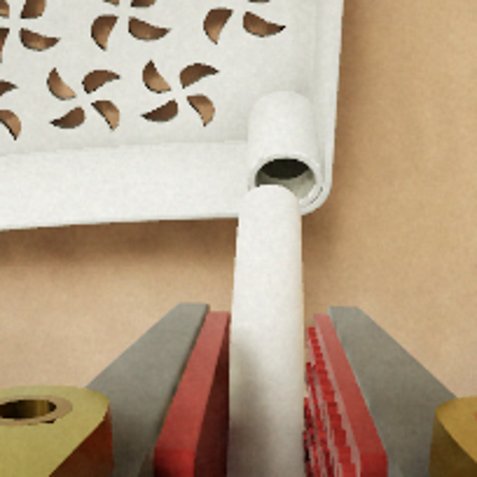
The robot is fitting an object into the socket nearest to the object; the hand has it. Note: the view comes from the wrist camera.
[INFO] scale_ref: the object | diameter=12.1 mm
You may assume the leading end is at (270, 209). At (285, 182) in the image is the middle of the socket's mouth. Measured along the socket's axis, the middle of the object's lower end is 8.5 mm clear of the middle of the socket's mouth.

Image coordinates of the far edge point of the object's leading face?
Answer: (270, 232)
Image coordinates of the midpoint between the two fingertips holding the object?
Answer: (266, 389)
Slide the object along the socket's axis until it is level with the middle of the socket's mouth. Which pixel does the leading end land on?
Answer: (269, 183)
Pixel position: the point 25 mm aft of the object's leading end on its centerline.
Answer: (268, 289)
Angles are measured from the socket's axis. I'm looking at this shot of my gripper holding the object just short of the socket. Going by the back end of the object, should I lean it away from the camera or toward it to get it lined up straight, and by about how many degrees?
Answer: Away from the camera, 5°
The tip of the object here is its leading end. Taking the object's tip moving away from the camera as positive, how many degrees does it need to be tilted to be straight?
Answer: -5°
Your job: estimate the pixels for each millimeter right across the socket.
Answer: 4.8
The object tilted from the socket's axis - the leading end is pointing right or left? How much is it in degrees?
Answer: 1° right
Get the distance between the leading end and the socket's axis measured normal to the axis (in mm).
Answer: 3
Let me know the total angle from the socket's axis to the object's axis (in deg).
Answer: 5
